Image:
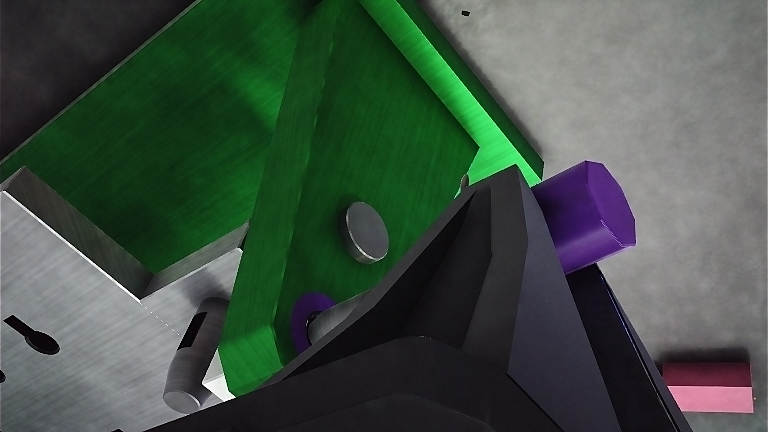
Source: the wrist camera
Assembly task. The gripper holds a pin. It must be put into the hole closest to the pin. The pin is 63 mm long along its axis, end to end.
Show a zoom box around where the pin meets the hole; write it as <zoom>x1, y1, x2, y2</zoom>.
<zoom>260, 300, 380, 420</zoom>
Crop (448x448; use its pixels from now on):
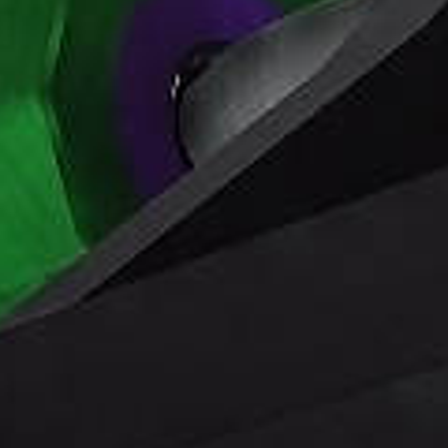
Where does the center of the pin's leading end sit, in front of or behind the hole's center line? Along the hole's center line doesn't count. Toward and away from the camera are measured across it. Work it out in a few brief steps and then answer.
Leading end at (217, 137), hole at (237, 133)
Gap along the axis ≈ 2.6 mm
Pushed straight in, it lands at (181, 153)
Its miss has a component of 59.5 px toward the viewer
Scale that way ≈ 12.57 px/mm
Offset = 59.5 / 12.57 = 4.7 mm
So: in front
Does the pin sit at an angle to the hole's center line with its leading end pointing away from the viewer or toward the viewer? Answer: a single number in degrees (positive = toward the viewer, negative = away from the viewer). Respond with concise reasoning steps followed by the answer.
If it were straight, the pin would be seen about 50° from end-on
It's seen about 50° from end-on
Its rear end leans 50 - 50 = 0°
So: 0
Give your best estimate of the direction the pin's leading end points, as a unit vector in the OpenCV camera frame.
[-0.75, 0.40, 0.54]
